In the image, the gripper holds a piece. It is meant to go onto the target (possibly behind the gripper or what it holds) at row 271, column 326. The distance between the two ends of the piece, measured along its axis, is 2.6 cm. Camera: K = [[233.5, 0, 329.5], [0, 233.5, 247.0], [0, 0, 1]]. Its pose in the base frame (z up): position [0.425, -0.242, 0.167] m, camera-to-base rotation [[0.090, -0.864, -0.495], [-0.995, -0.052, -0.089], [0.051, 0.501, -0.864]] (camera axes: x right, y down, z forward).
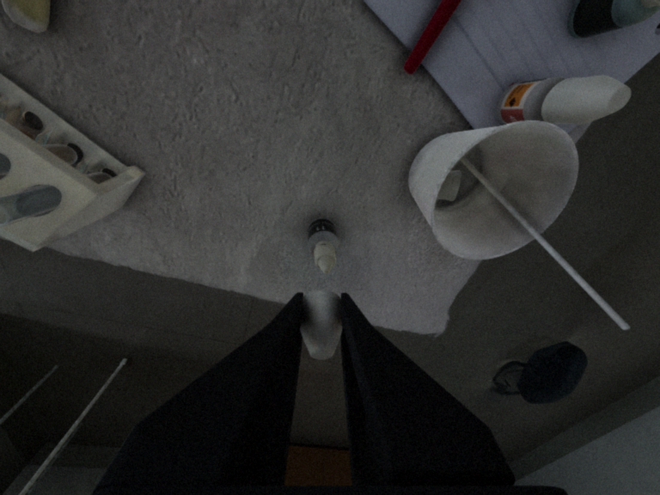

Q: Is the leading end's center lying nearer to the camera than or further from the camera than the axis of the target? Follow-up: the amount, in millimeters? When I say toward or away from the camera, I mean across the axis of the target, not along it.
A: nearer, 0.5 mm

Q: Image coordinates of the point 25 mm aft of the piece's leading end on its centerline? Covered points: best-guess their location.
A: (321, 354)

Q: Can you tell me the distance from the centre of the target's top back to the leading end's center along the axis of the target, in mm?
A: 24.8 mm

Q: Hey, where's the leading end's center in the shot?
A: (321, 301)

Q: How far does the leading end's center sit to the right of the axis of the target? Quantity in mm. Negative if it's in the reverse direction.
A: -3.7

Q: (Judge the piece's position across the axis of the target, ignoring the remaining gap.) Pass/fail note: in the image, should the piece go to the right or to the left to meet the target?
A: To the right

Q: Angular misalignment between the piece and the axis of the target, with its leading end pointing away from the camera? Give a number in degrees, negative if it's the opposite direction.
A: -12.9

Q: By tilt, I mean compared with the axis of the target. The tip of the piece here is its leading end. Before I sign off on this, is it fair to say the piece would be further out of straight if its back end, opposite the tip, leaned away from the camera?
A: Yes

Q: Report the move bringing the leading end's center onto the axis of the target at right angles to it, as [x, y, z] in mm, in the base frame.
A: [-0.1, -3.7, 0.0]

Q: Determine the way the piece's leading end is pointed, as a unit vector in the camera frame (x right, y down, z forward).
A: [-0.04, -0.68, 0.73]

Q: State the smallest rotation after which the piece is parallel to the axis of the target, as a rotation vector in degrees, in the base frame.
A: [0, 13, 0]

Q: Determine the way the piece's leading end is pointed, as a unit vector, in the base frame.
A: [0.22, 0.01, -0.97]

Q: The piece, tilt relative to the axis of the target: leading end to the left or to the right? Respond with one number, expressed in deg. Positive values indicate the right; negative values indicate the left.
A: 1.0
